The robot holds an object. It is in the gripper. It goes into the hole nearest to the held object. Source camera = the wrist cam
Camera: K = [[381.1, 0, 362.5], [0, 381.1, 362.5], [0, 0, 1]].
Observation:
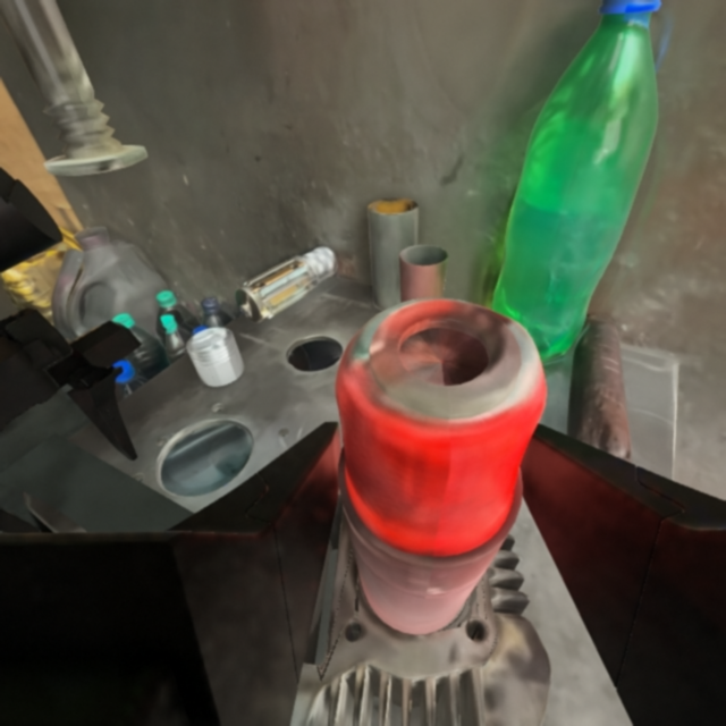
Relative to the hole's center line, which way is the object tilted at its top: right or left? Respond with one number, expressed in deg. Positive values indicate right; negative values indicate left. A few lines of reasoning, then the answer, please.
Leading end at (413, 571)
50 mm back along its center line: (418, 530)
If it were straight, that would be at (416, 516)
The difference has a component of 2.9 px right
At about 2.89 px/mm, that's 2.9 / 2.89 = 1.0 mm
Its top leans asin(1.0 / 50) = 1° that way, so its leading end points left
Final answer: 1
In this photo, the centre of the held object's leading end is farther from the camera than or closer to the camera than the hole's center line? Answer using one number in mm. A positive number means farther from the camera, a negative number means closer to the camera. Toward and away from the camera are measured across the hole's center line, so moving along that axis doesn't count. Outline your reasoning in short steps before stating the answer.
Leading end at (413, 571), hole at (411, 571)
Gap along the axis ≈ 6.2 mm
Pushed straight in, it lands at (412, 576)
Its miss has a component of 5.1 px closer to the camera
Scale that way ≈ 2.34 px/mm
Offset = 5.1 / 2.34 = 2.2 mm
Final answer: -2.2
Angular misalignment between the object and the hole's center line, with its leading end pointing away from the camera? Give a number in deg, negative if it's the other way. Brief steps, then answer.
If it were straight, the object would be seen about 20° from end-on
It's seen about 15° from end-on
Its top leans 20 - 15 = 5° closer to the camera, so its leading end points farther from the camera
Final answer: 5
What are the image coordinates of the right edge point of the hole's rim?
(465, 579)
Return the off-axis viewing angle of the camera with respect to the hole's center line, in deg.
20
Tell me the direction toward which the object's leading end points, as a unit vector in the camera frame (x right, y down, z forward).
[0.06, 0.68, 0.73]
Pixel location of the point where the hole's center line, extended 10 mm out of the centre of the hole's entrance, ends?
(412, 562)
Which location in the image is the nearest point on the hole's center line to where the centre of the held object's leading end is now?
(411, 565)
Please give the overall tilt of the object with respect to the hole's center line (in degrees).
6
